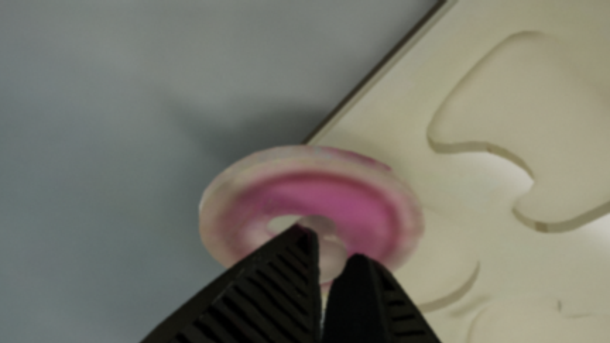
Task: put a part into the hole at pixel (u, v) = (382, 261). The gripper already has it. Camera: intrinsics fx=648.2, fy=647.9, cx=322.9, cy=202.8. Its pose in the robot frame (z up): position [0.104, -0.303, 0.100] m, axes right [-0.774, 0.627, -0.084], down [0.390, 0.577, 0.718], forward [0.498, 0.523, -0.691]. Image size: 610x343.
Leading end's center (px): (312, 223)
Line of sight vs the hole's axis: 51 degrees
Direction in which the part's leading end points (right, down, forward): [-0.09, -0.74, 0.66]
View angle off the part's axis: 50 degrees
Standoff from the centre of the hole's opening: 8.4 mm
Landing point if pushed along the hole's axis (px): (316, 193)
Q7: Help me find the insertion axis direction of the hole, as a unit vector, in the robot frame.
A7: [0.00, 0.00, -1.00]
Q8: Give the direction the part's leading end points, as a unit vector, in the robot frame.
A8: [0.11, -0.14, -0.98]
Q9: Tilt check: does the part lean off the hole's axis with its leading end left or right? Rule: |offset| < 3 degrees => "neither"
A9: Left
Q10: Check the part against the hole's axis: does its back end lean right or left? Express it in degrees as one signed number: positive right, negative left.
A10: 10
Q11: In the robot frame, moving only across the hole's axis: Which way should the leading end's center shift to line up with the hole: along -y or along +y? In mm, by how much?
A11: +y, 25.6 mm
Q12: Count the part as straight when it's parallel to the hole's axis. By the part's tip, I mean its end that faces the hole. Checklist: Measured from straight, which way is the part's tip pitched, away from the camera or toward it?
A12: The tip is pitched 2° toward the camera.
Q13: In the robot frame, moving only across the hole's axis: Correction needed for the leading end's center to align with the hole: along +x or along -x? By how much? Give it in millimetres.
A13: +x, 1.6 mm
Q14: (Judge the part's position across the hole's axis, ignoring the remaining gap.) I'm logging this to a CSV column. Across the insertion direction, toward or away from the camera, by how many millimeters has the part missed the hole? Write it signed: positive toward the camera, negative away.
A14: 20.6
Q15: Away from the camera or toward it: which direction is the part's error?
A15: Toward the camera.
